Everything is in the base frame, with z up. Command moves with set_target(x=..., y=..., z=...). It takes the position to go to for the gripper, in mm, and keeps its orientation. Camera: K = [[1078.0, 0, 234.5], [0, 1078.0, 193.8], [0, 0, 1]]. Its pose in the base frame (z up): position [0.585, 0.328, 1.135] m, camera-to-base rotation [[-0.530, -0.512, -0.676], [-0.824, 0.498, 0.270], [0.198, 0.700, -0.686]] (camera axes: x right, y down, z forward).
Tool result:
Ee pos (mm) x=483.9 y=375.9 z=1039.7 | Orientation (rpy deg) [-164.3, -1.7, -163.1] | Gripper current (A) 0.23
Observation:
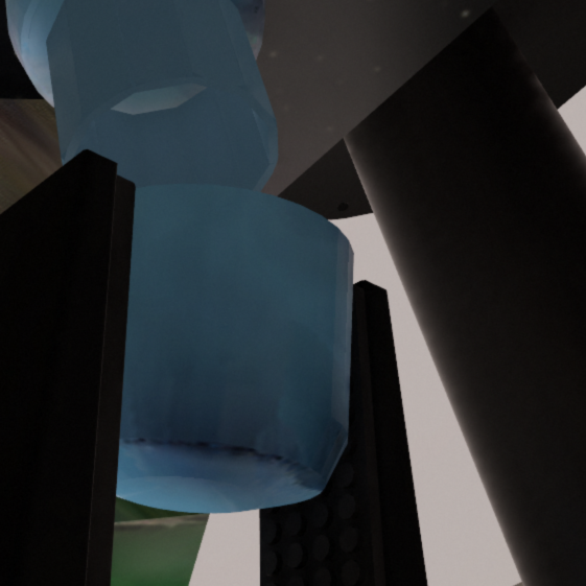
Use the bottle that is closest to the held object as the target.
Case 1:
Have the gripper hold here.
set_target(x=483.9, y=375.9, z=1039.7)
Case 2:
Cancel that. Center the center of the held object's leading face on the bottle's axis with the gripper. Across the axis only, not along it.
set_target(x=483.6, y=378.4, z=1039.7)
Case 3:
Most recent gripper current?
0.23 A
